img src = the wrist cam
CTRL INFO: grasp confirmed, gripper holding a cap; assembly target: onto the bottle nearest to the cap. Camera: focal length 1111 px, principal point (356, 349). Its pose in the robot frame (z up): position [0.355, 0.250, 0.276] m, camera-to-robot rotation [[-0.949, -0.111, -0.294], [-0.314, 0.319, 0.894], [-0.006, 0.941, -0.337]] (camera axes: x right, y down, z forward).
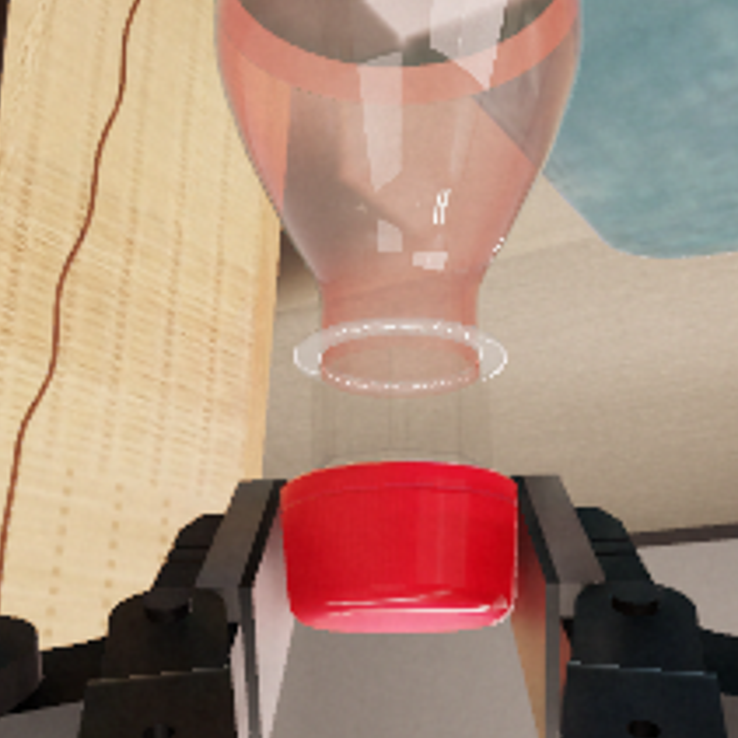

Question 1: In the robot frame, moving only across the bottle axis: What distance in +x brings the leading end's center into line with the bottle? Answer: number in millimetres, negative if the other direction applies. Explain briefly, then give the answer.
Move right ≈ 0.3 mm, along [-0.94, -0.35, 0.00]
Move away from the camera ≈ 9.1 mm, along [-0.35, 0.94, 0.00]
x: 0.3 × -0.94 + 9.1 × -0.35 = -3.5 mm
Final answer: -3.5

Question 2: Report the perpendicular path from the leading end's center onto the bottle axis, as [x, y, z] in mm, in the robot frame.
[-3.5, 8.4, 0.0]

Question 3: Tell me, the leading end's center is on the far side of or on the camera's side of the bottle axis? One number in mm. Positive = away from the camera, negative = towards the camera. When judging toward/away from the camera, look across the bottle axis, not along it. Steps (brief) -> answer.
Leading end at (398, 489), bottle at (400, 470)
Gap along the axis ≈ 4.8 mm
Pushed straight on, it lands at (398, 455)
Its miss has a component of 15.5 px towards the camera
Scale that way ≈ 1.71 px/mm
Offset = 15.5 / 1.71 = 9.1 mm
Final answer: -9.1

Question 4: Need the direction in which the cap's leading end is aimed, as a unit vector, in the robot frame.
[0.01, 0.01, -1.00]

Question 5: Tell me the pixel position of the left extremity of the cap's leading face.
(282, 491)

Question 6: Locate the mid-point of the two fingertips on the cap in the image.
(400, 559)

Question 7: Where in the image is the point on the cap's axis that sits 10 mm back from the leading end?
(400, 563)

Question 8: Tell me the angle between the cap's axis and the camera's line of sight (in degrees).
77

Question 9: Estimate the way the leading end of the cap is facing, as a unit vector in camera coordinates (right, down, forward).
[-0.01, -0.94, 0.35]

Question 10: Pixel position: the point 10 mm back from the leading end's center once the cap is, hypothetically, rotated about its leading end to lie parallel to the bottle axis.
(399, 563)

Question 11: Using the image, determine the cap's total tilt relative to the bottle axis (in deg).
1
